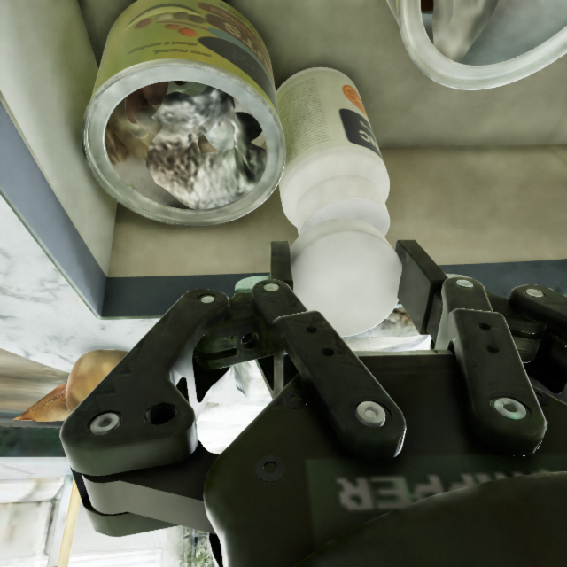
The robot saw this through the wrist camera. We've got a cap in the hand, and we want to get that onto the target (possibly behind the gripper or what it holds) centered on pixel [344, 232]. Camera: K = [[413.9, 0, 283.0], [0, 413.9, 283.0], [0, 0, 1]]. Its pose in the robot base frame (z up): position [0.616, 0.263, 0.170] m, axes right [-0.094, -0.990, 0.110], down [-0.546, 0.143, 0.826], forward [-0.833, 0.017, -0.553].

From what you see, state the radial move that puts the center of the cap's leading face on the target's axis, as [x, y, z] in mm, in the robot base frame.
[1.1, -6.4, 0.0]

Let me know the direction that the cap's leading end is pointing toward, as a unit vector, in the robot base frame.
[-0.49, 0.00, -0.87]

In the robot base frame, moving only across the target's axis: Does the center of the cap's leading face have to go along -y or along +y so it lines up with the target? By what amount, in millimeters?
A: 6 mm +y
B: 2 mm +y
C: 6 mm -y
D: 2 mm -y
C

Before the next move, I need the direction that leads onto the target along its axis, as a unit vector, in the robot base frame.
[0.00, 0.00, -1.00]

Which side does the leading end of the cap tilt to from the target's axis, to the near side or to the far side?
Far side

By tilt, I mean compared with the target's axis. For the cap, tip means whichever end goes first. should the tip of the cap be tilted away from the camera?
no

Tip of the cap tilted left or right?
Left

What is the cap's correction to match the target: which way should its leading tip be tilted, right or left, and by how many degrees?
Right, 4 degrees

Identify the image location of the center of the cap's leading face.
(338, 271)

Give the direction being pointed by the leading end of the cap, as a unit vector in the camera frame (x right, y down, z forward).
[-0.05, -0.45, 0.89]

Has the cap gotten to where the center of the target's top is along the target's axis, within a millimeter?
No

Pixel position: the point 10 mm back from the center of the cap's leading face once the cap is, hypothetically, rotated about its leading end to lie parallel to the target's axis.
(342, 290)

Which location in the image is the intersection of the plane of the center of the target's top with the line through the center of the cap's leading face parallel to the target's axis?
(330, 235)
